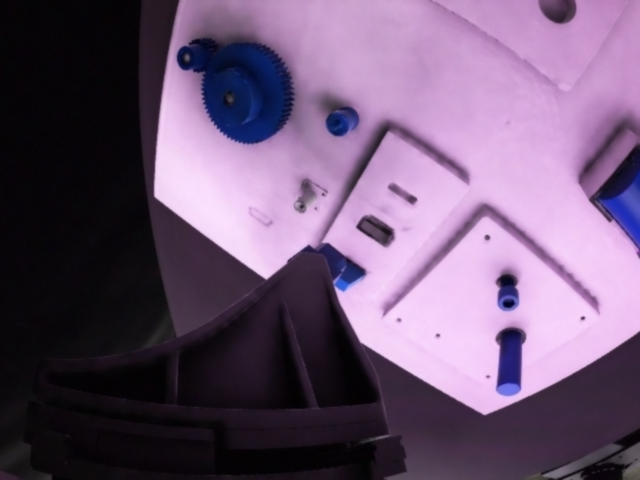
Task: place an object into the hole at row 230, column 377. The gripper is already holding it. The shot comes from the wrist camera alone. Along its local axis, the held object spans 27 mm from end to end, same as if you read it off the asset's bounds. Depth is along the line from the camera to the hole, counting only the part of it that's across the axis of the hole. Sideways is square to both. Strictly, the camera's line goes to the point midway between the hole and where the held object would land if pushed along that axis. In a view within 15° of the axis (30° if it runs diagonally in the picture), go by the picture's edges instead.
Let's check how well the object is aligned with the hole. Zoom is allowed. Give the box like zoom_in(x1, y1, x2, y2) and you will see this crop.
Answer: zoom_in(310, 190, 420, 300)
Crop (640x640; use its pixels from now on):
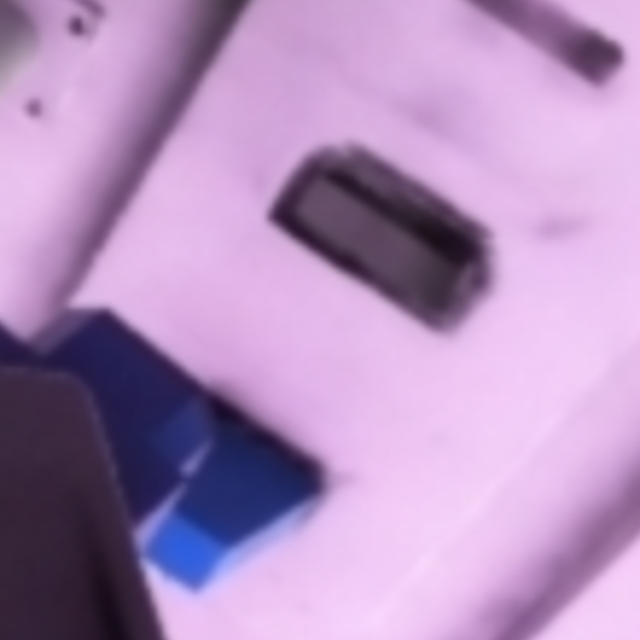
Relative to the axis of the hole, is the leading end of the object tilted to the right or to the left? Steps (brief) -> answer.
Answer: Leading end at x=136, y=379
10 mm back along its center line: x=72, y=434
If it were straight, that would be at x=90, y=448
The difference has a component of 22.3 px to the left
At about 11.96 px/mm, that's 22.3 / 11.96 = 1.9 mm
Its back end leans asin(1.9 / 10) = 11° that way, so its leading end points to the right
Answer: Right
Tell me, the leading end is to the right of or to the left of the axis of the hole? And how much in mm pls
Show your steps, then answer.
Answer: Leading end at x=136, y=379, hole at x=390, y=233
Gap along the axis ≈ 33.0 mm
Pushed straight in, it lands at x=263, y=190
Its miss has a component of 131.4 px to the left
Scale that way ≈ 10.01 px/mm
Offset = 131.4 / 10.01 = 13.1 mm
Answer: Left, 13.1 mm
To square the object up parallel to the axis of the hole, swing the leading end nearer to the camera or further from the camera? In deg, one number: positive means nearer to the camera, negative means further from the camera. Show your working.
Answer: Leading end at x=136, y=379
10 mm back along its center line: x=72, y=434
If it were straight, that would be at x=90, y=448
The difference has a component of 1.3 px nearer to the camera
At about 8.28 px/mm, that's 1.3 / 8.28 = 0.2 mm
Its back end leans asin(0.2 / 10) = 1° that way, so its leading end points further from the camera
Answer: +1
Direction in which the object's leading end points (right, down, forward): [0.56, -0.42, 0.71]
